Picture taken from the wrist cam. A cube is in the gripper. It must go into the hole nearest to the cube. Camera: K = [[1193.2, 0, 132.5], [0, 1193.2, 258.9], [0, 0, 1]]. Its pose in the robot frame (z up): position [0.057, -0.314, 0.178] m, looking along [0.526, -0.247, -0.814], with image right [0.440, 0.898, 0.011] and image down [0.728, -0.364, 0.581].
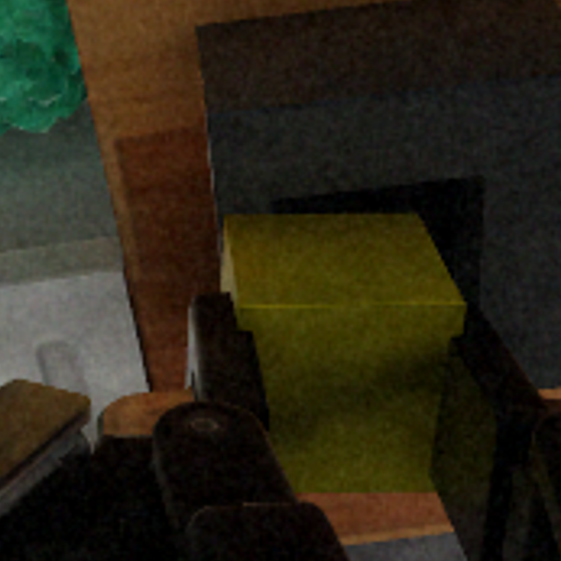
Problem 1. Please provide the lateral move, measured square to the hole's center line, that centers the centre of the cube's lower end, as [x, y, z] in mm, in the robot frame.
[2.0, 10.1, 0.0]
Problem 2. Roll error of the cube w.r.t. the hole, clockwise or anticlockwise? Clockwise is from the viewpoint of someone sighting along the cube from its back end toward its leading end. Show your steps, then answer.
Across its leading end, its midline runs from (220, 301) to (408, 300)
Matched to the hole, that would run from (221, 311) to (409, 289)
So it's rolled about 7° clockwise
So: clockwise
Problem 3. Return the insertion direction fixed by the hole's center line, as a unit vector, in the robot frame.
[0.00, 0.00, -1.00]
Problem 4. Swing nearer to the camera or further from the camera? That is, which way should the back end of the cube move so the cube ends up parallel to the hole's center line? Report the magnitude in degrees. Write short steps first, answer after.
If it were straight, the cube would be seen about 39° from end-on
It's seen about 30° from end-on
Its back end leans 39 - 30 = 9° nearer to the camera, so its leading end points further from the camera
So: 9° further
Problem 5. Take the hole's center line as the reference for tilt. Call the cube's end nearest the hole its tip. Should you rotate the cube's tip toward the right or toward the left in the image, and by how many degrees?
Toward the right, 2°
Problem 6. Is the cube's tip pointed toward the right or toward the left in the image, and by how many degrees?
Toward the left, 2°
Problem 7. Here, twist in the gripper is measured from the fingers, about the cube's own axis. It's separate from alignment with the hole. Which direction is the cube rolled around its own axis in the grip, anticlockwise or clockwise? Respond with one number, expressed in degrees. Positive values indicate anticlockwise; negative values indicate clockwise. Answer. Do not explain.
+2
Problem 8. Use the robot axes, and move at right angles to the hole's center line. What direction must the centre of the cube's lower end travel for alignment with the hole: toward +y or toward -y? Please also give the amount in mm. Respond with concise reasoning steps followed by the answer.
Move to the right ≈ 10.3 mm, along [0.15, 0.99, 0.00]
Move further from the camera ≈ 0.4 mm, along [0.99, -0.15, 0.00]
y: 10.3 × 0.99 + 0.4 × -0.15 = 10.1 mm
So: 10.1 mm +y
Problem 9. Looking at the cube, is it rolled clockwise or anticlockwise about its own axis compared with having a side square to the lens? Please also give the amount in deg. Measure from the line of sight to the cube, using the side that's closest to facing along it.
18° clockwise
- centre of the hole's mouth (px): (378, 275)
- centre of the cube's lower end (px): (314, 300)
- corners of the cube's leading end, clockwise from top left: (223, 213), (418, 212), (399, 381), (218, 383)
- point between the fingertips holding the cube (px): (328, 350)
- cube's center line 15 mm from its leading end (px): (329, 351)
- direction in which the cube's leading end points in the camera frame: [0.00, -0.45, 0.89]
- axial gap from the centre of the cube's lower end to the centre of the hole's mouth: 3.0 mm
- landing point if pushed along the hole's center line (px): (312, 289)
